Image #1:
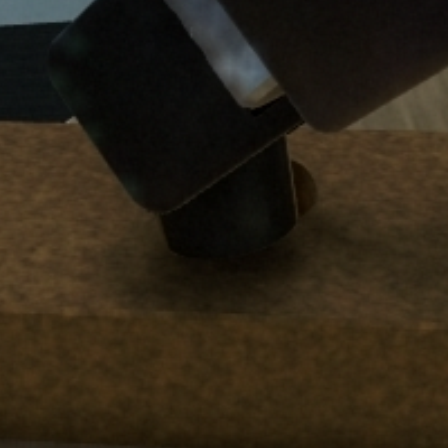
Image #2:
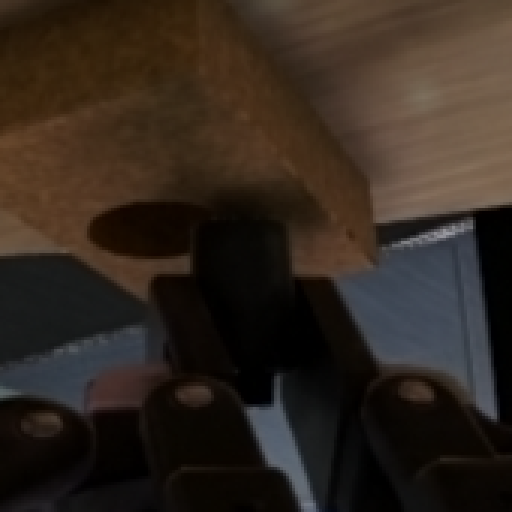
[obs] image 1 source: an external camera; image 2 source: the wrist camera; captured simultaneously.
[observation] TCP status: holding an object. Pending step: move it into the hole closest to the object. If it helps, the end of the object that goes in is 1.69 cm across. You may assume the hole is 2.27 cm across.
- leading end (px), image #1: (231, 229)
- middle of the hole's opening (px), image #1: (225, 186)
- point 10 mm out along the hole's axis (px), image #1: (226, 115)
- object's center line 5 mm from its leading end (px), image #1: (222, 189)
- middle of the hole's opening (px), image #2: (155, 231)
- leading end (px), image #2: (239, 226)
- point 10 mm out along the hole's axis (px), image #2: (157, 287)
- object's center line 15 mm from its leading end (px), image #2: (241, 320)
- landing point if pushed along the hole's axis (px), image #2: (238, 208)
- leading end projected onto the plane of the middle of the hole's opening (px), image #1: (230, 253)
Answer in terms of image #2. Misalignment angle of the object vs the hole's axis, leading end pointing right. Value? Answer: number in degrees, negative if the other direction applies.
2
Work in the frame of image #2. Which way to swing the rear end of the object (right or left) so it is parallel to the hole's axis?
right
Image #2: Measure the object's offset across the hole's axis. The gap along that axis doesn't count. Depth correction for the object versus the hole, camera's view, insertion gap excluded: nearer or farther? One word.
farther
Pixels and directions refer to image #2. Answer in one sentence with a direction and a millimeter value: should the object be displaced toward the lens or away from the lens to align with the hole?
It should be displaced 7.1 mm away from the lens.
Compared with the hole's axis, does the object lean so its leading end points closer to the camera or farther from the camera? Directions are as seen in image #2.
closer
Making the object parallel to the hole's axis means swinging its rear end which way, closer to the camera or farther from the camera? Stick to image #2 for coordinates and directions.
closer
